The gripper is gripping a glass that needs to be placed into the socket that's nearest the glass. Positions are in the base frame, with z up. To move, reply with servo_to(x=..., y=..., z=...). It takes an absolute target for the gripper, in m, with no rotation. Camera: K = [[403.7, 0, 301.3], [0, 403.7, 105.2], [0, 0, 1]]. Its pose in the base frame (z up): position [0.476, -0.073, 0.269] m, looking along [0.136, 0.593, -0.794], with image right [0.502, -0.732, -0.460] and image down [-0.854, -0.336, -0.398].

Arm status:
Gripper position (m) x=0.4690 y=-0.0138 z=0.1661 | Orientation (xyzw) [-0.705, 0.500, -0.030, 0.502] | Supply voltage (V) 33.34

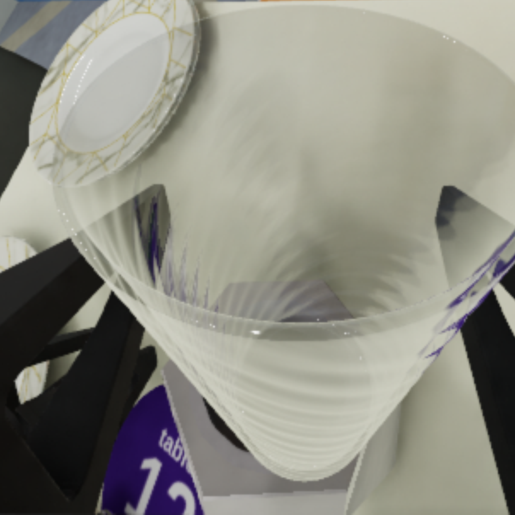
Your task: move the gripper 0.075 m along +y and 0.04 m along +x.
servo_to(x=0.5090, y=0.0612, z=0.1661)
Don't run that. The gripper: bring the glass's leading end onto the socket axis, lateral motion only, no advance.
servo_to(x=0.4697, y=0.0041, z=0.1654)
